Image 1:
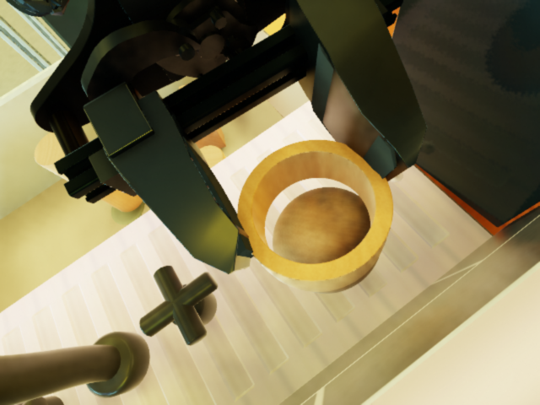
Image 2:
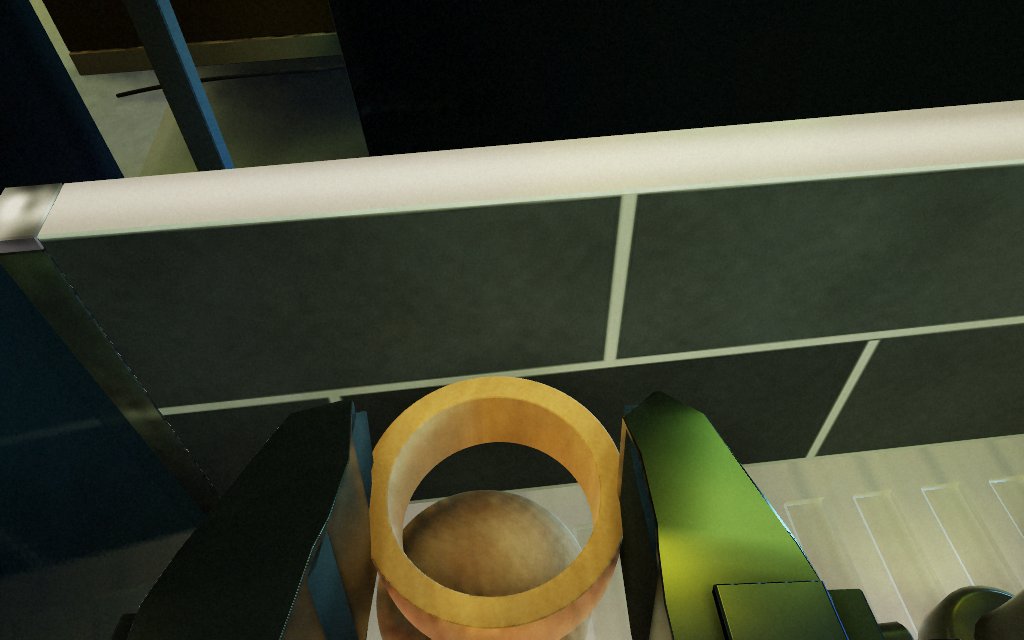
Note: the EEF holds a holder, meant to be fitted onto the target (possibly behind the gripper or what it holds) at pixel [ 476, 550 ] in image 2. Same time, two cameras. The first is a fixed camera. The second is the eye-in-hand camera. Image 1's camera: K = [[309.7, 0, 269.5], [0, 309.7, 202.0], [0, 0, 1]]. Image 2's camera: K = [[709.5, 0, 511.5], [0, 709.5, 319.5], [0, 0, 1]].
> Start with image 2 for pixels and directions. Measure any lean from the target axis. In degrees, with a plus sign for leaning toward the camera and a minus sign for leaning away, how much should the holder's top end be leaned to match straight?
-3.3°
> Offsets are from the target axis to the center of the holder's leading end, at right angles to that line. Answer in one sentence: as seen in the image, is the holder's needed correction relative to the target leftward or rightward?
Its needed correction is leftward.
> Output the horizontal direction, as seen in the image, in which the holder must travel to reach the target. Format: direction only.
left
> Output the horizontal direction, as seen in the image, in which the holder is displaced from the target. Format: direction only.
right
